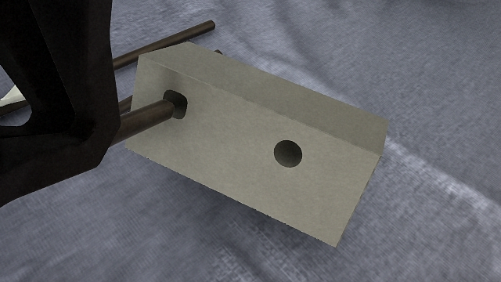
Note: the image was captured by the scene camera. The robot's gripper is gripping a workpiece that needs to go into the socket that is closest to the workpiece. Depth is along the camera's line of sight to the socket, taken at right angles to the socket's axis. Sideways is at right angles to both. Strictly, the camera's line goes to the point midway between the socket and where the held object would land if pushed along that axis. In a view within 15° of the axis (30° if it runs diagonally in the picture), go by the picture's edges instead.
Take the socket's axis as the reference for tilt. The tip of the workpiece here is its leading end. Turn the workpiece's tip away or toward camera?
toward
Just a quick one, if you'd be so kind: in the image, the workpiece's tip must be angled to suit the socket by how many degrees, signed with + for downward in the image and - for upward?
-2°
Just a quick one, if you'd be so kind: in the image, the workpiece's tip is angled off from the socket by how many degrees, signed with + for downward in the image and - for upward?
+2°
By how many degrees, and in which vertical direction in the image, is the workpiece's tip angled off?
2° down
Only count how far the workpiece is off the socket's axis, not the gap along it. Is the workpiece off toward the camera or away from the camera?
away from the camera
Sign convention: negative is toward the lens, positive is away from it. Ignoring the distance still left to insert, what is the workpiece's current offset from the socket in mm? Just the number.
2.6
